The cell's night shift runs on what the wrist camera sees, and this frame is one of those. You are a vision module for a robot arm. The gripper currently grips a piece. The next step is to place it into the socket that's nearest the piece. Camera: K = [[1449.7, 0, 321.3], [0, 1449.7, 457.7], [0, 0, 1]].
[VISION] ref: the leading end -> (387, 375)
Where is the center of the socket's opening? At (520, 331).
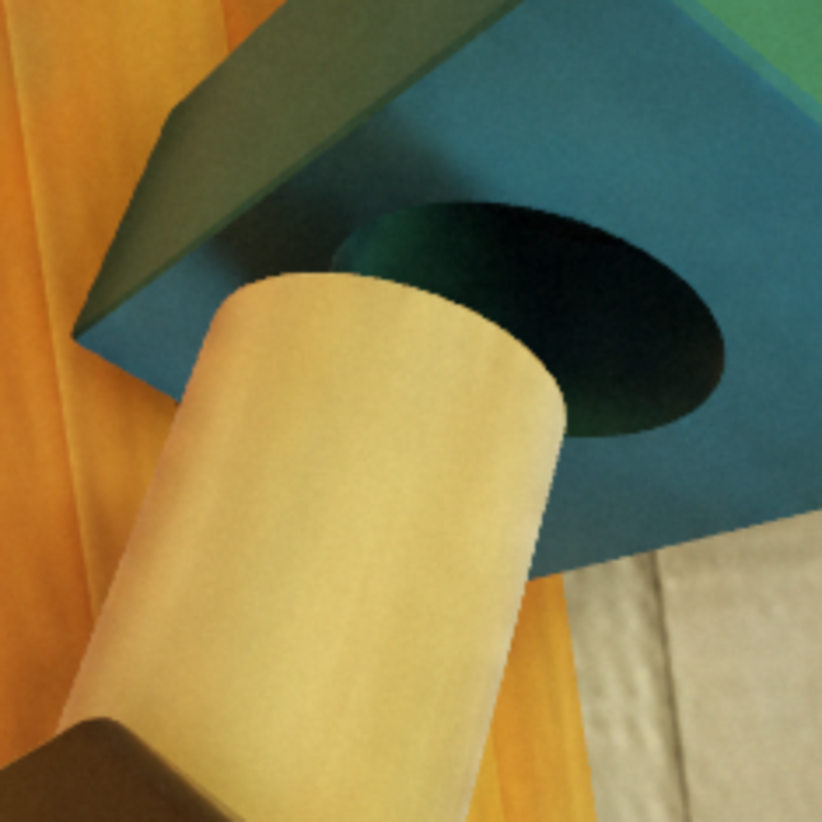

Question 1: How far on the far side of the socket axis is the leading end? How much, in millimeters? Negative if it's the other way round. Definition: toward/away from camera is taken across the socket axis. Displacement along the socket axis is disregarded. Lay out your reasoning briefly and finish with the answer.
Leading end at (387, 375), socket at (520, 331)
Gap along the axis ≈ 9.3 mm
Pushed straight in, it lands at (418, 280)
Its miss has a component of 19.9 px to the near side
Scale that way ≈ 6.58 px/mm
Offset = 19.9 / 6.58 = 3.0 mm
Answer: -3.0
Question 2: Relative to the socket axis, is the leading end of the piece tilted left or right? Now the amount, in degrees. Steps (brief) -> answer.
Leading end at (387, 375)
30 mm back along its center line: (274, 734)
If it were straight, that would be at (270, 730)
The difference has a component of 4.1 px right
At about 14.19 px/mm, that's 4.1 / 14.19 = 0.3 mm
Its back end leans asin(0.3 / 30) = 1° that way, so its leading end points left
Answer: 1° left
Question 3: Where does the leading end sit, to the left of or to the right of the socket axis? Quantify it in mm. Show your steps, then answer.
Leading end at (387, 375), socket at (520, 331)
Gap along the axis ≈ 9.3 mm
Pushed straight in, it lands at (418, 280)
Its miss has a component of 111.9 px left
Scale that way ≈ 12.15 px/mm
Offset = 111.9 / 12.15 = 9.2 mm
Answer: 9.2 mm left
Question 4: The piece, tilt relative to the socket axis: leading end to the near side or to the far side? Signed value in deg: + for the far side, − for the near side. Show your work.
If it were straight, the piece would be seen about 61° from end-on
It's seen about 62° from end-on
Its back end leans 62 - 61 = 1° to the far side, so its leading end points to the near side
Answer: -1
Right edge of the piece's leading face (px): (563, 427)
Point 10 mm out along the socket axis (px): (490, 433)
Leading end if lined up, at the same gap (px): (492, 426)
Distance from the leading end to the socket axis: 9.7 mm
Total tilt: 1°
